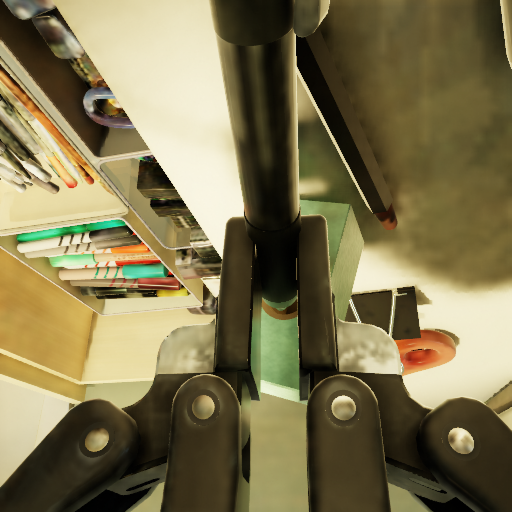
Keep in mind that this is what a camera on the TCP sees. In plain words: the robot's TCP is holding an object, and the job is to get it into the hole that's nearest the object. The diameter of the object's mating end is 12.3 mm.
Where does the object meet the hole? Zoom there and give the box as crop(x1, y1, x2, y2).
crop(190, 220, 370, 400)
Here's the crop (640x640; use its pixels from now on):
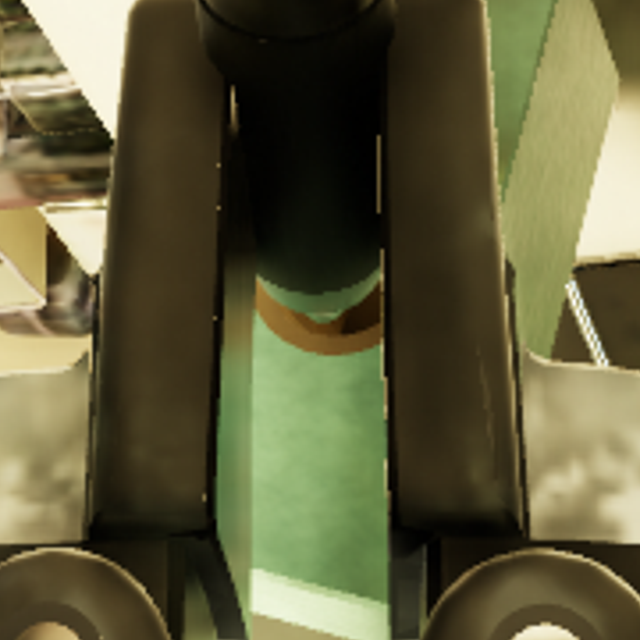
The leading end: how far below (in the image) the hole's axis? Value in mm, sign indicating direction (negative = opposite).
5.4
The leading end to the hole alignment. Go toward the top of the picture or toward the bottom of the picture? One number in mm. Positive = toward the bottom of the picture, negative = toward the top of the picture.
-5.4
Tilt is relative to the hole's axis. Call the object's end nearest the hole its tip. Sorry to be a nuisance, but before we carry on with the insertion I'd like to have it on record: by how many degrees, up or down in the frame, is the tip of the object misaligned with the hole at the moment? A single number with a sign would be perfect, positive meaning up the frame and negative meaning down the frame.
-7°
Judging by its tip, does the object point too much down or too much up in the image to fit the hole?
down
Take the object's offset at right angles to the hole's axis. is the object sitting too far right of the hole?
no
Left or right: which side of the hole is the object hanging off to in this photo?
left
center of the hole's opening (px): (342, 259)
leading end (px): (324, 310)
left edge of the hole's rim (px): (265, 269)
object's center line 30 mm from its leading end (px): (304, 95)
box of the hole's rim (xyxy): [266, 184, 421, 336]
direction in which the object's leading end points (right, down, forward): [0.09, 0.56, 0.82]
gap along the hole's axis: 2.7 mm
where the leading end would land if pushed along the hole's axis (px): (333, 321)
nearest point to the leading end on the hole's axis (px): (332, 247)
